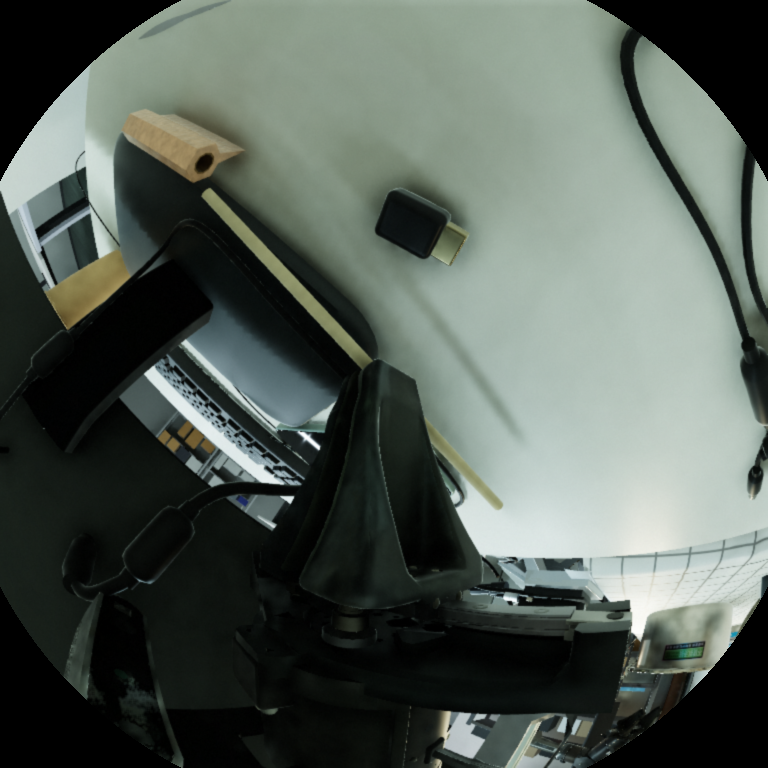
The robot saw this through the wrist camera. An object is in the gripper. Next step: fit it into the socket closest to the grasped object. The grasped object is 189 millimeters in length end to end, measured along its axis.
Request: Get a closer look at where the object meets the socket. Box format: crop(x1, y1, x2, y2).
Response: crop(130, 90, 270, 230)
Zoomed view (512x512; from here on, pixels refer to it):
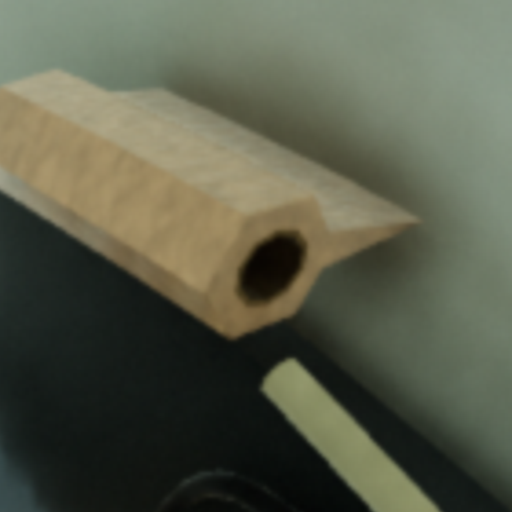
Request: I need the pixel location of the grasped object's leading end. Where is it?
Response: (280,376)
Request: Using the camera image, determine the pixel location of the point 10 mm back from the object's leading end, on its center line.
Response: (337,437)
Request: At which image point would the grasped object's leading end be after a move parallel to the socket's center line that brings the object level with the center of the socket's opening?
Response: (217,333)
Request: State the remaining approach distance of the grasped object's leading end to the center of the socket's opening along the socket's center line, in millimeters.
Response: 11.4 mm
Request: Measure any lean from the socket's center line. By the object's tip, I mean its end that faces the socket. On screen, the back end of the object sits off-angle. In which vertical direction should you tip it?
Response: Up
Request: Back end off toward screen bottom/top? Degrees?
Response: Toward screen bottom, 10°
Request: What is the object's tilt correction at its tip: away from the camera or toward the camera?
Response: The tip needs 10° away from the camera.
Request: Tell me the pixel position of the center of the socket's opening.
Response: (272,268)
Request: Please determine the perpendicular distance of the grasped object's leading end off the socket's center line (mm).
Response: 8.4
